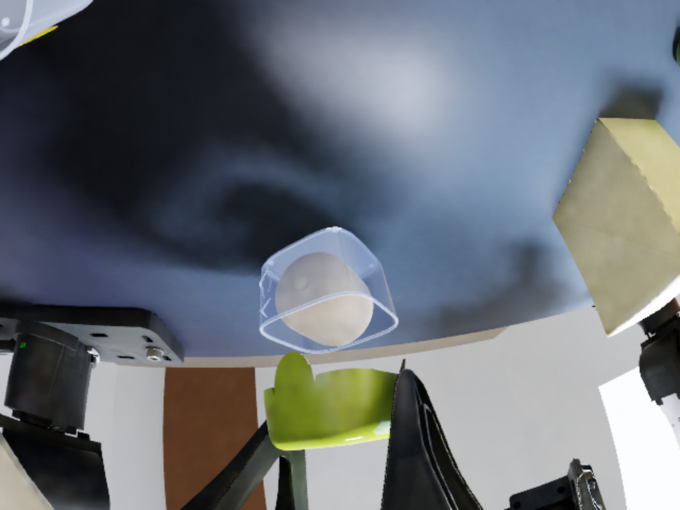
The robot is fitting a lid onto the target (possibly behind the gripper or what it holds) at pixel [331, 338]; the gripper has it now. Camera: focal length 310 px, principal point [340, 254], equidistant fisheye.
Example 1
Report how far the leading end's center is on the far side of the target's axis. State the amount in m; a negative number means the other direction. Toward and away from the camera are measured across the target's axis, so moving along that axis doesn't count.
-0.0001

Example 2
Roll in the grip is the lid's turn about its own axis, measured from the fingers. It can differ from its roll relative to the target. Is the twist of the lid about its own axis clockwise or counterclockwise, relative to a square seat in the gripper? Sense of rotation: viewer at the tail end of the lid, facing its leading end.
counterclockwise

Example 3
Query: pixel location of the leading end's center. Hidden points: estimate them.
[334, 362]

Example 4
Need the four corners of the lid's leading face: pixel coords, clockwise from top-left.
[280, 356], [299, 348], [375, 366], [358, 372]

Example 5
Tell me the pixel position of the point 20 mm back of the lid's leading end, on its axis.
[341, 415]

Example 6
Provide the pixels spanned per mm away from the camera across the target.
0.9

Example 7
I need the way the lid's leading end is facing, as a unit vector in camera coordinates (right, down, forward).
[-0.14, -0.81, 0.58]

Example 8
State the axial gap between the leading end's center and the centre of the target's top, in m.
0.0099

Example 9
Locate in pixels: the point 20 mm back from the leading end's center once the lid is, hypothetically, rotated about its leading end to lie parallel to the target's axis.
[341, 415]

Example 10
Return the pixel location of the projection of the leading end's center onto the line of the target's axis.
[334, 362]
